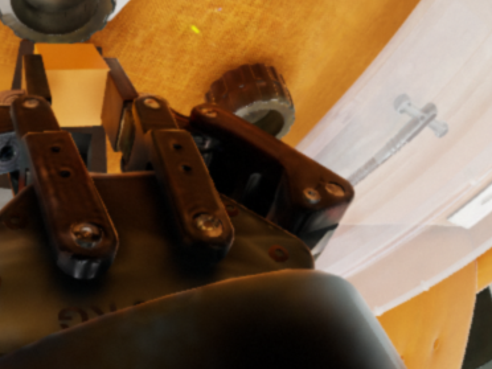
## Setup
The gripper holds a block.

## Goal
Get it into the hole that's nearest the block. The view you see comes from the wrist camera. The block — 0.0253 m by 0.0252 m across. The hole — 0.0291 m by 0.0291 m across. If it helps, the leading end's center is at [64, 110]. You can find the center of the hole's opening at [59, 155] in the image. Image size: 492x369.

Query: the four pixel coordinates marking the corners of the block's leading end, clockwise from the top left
[30, 96], [85, 95], [101, 125], [39, 128]

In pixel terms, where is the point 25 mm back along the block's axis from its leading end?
[70, 55]

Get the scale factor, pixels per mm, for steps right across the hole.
2.2

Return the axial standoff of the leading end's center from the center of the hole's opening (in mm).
23.1 mm

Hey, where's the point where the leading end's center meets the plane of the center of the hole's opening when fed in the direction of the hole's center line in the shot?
[59, 145]

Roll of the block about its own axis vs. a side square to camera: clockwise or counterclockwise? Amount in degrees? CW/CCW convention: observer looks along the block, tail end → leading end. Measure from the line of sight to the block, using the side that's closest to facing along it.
Counterclockwise, 15°

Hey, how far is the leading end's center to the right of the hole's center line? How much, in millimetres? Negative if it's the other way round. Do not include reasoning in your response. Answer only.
-0.7

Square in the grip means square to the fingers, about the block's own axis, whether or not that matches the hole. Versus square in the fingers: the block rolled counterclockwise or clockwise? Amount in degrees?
Counterclockwise, 4°

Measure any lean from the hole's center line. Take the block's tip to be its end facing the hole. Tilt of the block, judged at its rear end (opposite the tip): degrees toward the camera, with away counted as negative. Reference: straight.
-15°

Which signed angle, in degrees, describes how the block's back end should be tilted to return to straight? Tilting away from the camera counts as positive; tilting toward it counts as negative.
-15°

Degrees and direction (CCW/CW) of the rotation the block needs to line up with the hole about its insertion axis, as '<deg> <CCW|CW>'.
13 CW

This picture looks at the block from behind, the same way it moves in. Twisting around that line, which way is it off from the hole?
Counterclockwise.

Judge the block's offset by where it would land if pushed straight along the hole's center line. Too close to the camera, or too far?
Too far.

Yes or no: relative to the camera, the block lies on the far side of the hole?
Yes
